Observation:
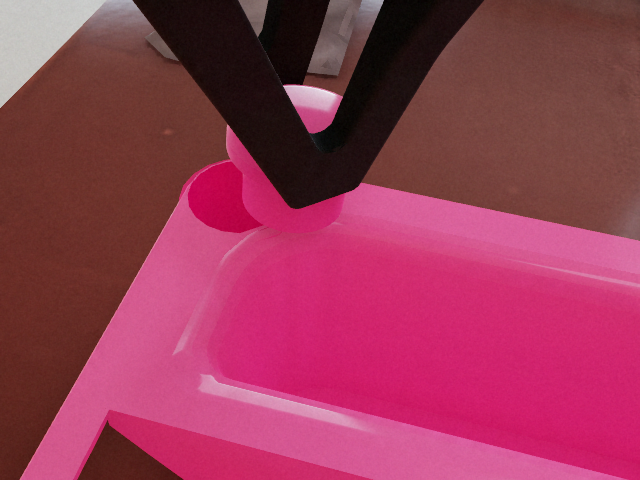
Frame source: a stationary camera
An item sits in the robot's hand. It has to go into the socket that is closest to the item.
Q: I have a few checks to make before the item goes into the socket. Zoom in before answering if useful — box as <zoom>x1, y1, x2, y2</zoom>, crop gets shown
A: <zoom>80, 70, 460, 450</zoom>
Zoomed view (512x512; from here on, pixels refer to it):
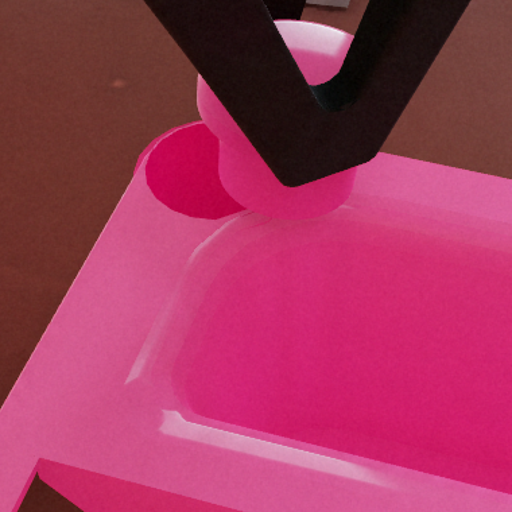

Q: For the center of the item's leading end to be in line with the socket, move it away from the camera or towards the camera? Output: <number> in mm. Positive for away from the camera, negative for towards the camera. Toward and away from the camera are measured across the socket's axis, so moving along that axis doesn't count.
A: 6

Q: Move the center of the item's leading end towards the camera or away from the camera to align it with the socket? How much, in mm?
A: 6 mm away

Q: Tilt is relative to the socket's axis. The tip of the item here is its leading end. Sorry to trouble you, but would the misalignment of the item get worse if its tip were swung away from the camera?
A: No

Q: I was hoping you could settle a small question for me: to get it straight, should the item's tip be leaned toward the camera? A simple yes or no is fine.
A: No

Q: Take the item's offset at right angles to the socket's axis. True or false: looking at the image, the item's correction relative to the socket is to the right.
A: False

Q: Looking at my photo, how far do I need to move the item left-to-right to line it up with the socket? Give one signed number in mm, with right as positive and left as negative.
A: -11 mm

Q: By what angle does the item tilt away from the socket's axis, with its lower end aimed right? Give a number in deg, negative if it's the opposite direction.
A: -4

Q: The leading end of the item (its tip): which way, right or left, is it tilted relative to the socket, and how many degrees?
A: Left, 4°
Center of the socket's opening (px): (217, 168)
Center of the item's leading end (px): (286, 172)
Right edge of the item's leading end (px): (354, 175)
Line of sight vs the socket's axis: 47°
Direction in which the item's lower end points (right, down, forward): [-0.12, 0.71, 0.69]
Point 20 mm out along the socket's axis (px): (213, 73)
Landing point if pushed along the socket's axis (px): (286, 193)
